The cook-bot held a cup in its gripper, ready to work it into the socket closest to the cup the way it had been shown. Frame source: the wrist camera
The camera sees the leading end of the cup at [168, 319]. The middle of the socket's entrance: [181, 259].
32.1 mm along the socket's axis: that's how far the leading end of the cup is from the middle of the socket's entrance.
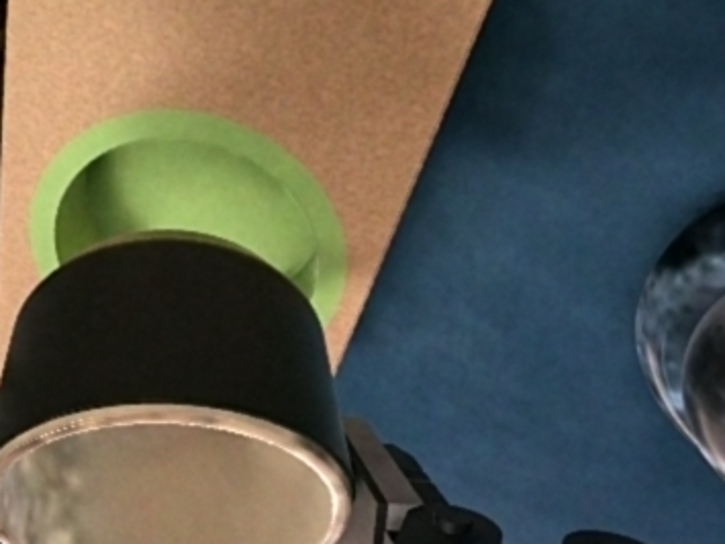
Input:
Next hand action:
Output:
Swing the cup's rear end 14 degrees to the left and 7 degrees toward the viewer, pivoting on its leading end. Shift the cup 2 mm to the left and 10 mm away from the viewer. Then push it straight in.
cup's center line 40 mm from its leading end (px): [163, 510]
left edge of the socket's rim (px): [56, 213]
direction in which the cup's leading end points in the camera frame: [0.03, -0.74, 0.67]
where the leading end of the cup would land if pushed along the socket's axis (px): [200, 229]
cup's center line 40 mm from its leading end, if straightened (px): [110, 479]
